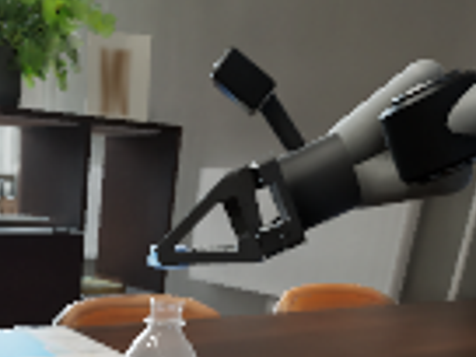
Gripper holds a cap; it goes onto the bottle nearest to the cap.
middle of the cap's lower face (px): [168, 266]
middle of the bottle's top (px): [167, 301]
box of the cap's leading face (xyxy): [149, 264, 187, 268]
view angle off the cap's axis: 85°
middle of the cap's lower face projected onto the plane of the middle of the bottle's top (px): [164, 299]
